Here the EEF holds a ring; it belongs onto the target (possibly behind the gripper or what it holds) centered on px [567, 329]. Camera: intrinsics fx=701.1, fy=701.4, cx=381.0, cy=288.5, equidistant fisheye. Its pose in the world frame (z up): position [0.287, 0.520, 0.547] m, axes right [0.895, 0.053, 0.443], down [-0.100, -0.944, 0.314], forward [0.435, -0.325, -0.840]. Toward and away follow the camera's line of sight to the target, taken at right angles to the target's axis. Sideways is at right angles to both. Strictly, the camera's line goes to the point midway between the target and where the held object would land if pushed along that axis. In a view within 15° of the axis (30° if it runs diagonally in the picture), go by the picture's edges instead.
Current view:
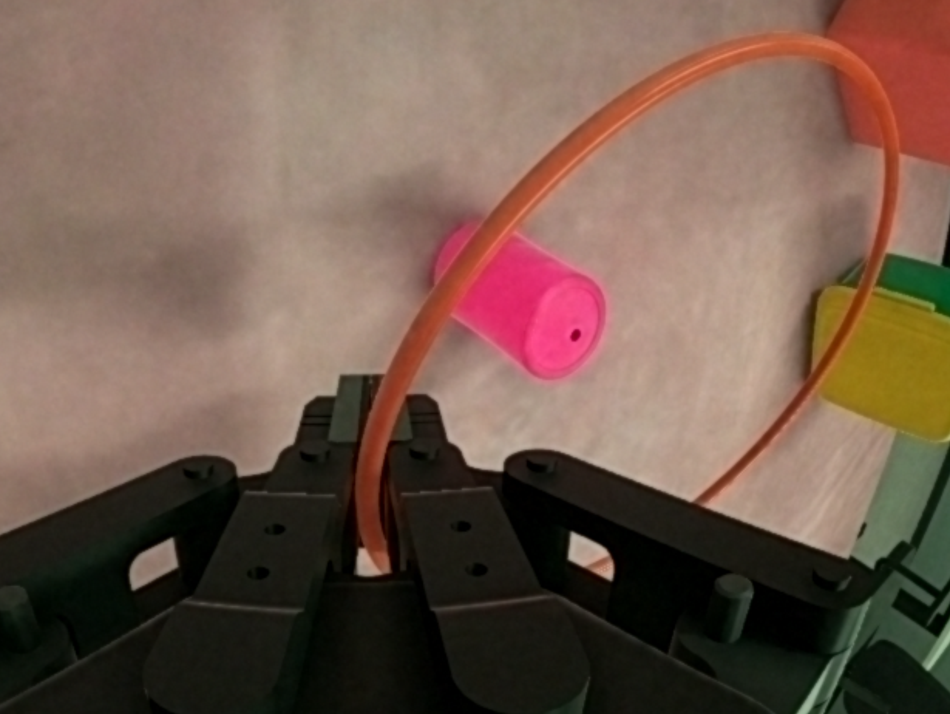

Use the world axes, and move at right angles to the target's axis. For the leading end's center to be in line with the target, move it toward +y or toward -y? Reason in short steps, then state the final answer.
Move toward the bottom of the picture ≈ 3.7 mm, along [-0.47, -0.88, 0.00]
Move away from the viewer ≈ 1.4 mm, along [0.88, -0.47, 0.00]
y: 3.7 × -0.88 + 1.4 × -0.47 = -3.9 mm
Final answer: -y
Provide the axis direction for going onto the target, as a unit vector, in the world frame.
[0.00, 0.00, -1.00]
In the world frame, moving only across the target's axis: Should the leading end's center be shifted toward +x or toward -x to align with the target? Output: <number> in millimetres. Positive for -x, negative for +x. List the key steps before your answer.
Move toward the bottom of the picture ≈ 3.7 mm, along [-0.47, -0.88, 0.00]
Move away from the viewer ≈ 1.4 mm, along [0.88, -0.47, 0.00]
x: 3.7 × -0.47 + 1.4 × 0.88 = -0.5 mm
Final answer: 0.5
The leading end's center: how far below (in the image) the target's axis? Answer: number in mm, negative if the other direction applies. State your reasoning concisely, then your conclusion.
Leading end at (679, 373), target at (567, 329)
Gap along the axis ≈ 35.9 mm
Pushed straight on, it lands at (570, 314)
Its miss has a component of 15.3 px toward the top of the picture
Scale that way ≈ 4.11 px/mm
Offset = 15.3 / 4.11 = 3.7 mm
Final answer: -3.7
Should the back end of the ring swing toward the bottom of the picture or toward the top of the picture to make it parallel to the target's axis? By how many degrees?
14 degrees up
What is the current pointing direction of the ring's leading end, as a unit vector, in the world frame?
[0.03, 0.25, -0.97]
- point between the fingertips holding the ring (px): (372, 427)
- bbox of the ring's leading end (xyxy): [353, 29, 889, 597]
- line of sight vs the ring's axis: 64 degrees
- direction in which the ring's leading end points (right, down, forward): [-0.39, -0.55, 0.74]
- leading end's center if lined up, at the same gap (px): (674, 390)
